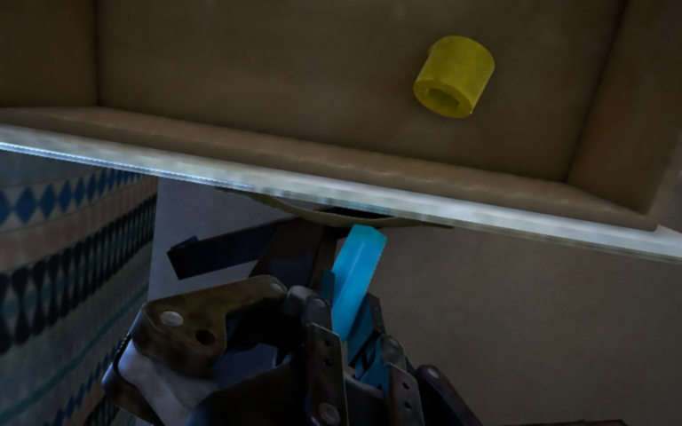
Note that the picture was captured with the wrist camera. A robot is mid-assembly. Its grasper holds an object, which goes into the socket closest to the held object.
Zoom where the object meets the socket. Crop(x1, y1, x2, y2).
crop(260, 10, 640, 390)
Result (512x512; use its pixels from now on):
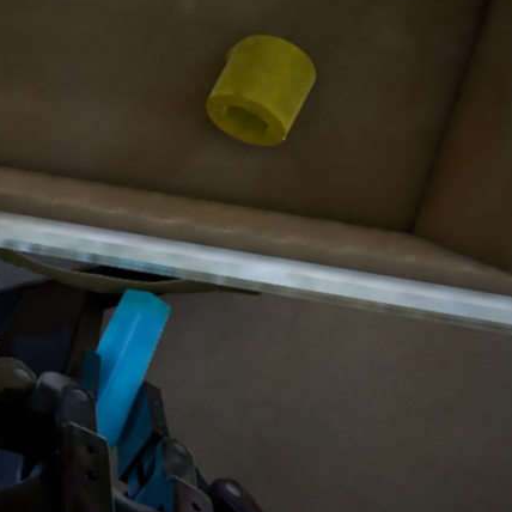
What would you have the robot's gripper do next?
Swing the object's back end 4 degrees to the left and 21 degrees further from the camera, pivoting on its leading end. Shift the object 0.3 cm further from the camera. Then push it straight in.
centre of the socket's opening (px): (244, 121)
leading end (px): (147, 301)
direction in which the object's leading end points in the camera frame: [0.39, -0.80, 0.46]
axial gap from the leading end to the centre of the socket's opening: 9.1 cm
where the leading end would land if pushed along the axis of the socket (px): (245, 118)
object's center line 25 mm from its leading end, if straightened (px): (119, 354)
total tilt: 22 degrees
